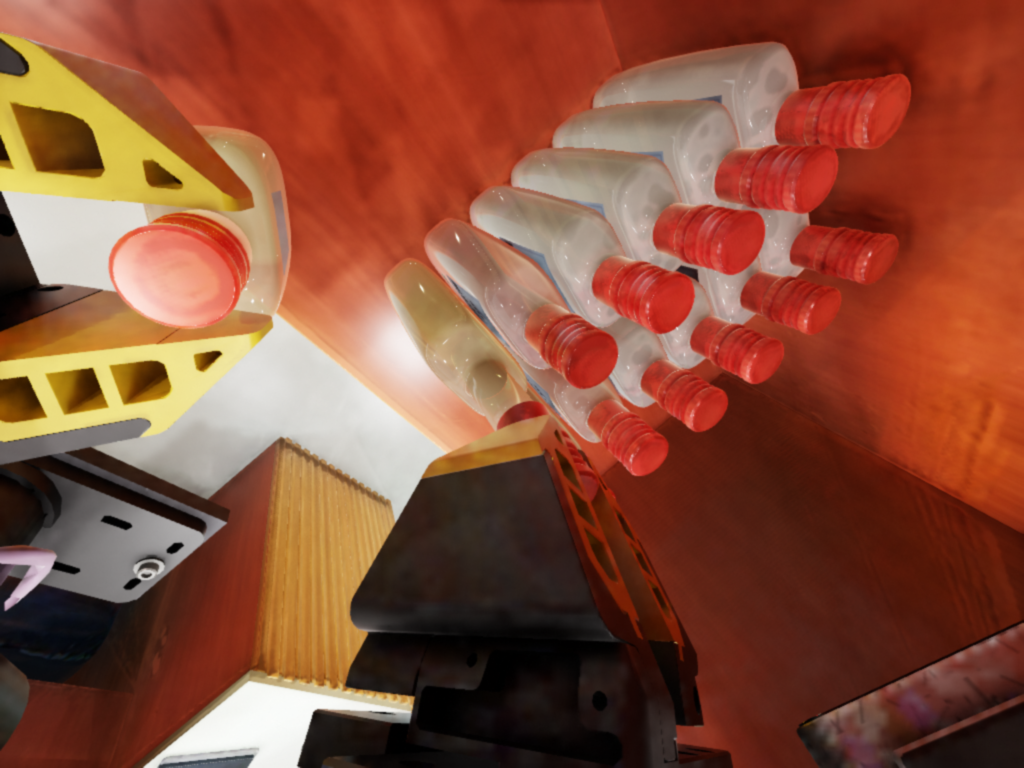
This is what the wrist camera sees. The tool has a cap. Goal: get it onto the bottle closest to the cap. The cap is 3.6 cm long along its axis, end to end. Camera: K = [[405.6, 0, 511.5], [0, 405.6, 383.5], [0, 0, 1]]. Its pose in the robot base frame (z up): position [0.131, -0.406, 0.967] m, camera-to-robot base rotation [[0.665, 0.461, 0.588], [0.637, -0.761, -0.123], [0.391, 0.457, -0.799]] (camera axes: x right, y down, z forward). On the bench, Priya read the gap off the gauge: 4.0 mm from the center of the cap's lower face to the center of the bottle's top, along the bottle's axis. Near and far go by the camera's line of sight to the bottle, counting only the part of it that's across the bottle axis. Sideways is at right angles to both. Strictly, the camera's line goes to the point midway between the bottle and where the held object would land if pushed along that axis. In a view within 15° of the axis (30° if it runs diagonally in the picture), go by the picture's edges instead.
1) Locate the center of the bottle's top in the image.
[515, 417]
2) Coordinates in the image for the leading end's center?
[522, 422]
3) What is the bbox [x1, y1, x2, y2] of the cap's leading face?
[496, 400, 548, 443]
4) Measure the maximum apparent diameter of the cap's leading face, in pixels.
56
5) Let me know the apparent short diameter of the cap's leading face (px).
38
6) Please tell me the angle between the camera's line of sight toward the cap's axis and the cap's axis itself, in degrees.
47
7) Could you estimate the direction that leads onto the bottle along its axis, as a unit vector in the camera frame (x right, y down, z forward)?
[-0.39, -0.46, 0.80]
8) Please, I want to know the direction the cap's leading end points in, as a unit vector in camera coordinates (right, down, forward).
[-0.35, -0.56, 0.75]
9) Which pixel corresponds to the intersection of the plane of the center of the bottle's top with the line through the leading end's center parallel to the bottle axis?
[518, 417]
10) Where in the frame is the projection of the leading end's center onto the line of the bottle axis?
[519, 423]
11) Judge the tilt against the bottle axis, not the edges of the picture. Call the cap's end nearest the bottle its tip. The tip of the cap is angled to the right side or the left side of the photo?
It is angled to the right side.
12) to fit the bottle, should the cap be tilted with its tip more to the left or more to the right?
left
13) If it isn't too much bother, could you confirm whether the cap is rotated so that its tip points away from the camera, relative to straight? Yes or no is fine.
No
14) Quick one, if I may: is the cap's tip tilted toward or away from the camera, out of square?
Toward
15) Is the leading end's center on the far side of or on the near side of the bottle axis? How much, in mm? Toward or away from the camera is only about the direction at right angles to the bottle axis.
0.7 mm to the far side
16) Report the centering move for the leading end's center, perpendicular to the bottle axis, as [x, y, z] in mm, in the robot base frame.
[-1.0, -0.7, 0.0]
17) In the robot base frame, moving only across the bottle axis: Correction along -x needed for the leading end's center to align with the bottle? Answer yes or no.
Yes
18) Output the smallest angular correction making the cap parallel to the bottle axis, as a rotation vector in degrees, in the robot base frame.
[-6, -3, 0]
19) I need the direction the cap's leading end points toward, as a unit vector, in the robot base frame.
[-0.05, 0.11, -0.99]
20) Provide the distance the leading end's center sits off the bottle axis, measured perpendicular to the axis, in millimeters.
1.2
